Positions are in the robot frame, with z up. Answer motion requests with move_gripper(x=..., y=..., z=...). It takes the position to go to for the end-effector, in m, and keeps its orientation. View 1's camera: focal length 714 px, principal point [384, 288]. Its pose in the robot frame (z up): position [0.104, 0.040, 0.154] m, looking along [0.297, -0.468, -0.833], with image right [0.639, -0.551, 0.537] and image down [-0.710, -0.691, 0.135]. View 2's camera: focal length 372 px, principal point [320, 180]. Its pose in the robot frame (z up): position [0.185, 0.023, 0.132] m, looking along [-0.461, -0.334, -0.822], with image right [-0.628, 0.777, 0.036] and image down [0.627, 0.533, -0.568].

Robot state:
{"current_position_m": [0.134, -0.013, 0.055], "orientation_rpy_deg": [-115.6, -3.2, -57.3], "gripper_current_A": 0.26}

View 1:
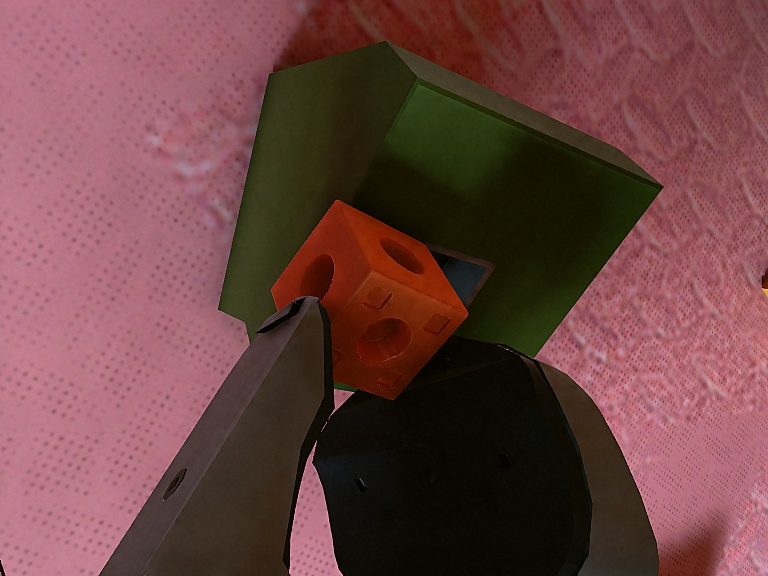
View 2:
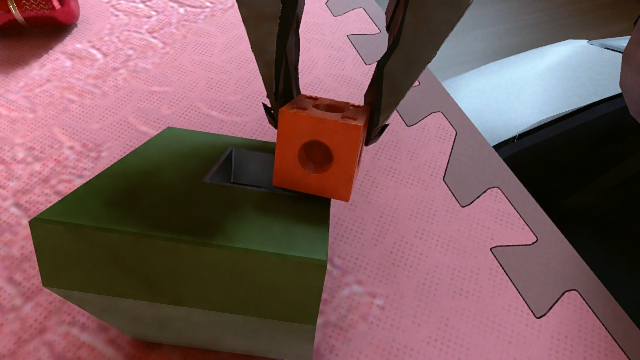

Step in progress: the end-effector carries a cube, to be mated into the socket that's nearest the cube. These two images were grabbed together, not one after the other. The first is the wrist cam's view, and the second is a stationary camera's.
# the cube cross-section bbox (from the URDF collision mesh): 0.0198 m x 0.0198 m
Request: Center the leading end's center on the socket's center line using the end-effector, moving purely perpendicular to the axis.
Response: move_gripper(x=0.138, y=-0.029, z=0.053)
